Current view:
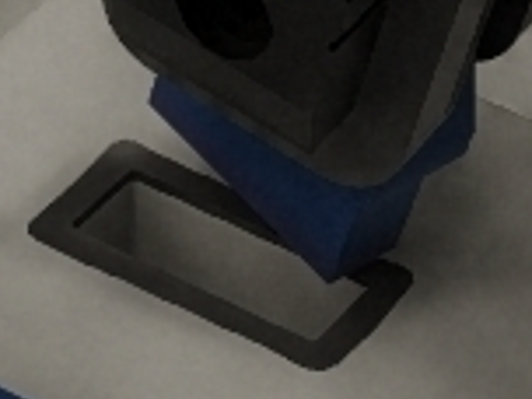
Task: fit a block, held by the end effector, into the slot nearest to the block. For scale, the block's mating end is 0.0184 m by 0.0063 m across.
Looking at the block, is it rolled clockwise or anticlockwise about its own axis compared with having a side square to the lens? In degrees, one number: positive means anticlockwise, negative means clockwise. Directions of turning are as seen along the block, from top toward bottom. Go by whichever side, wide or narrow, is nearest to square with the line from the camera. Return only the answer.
-33.1
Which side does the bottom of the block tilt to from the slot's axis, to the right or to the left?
left
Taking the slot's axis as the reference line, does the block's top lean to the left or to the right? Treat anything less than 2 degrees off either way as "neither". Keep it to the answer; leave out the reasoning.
right
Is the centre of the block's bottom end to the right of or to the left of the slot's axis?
right
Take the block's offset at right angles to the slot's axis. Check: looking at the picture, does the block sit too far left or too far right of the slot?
Too far right
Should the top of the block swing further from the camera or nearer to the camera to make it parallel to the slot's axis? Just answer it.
further
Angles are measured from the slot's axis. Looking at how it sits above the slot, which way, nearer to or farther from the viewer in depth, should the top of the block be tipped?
Away from the viewer
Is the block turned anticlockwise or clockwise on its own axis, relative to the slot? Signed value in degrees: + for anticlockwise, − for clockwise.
-13.4
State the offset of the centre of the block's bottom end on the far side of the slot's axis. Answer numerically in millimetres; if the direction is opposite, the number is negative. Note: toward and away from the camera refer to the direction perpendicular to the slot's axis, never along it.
4.7
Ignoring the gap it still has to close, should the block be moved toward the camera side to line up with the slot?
Yes
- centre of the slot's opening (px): (221, 253)
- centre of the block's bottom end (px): (270, 174)
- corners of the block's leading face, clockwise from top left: (146, 102), (215, 68), (396, 246), (329, 285)
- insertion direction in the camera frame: [-0.06, 0.77, 0.63]
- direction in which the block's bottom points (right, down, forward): [-0.25, 0.67, 0.70]
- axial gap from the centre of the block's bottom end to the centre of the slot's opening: 3.0 mm
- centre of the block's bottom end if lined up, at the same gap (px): (222, 218)
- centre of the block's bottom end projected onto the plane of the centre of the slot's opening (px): (268, 208)
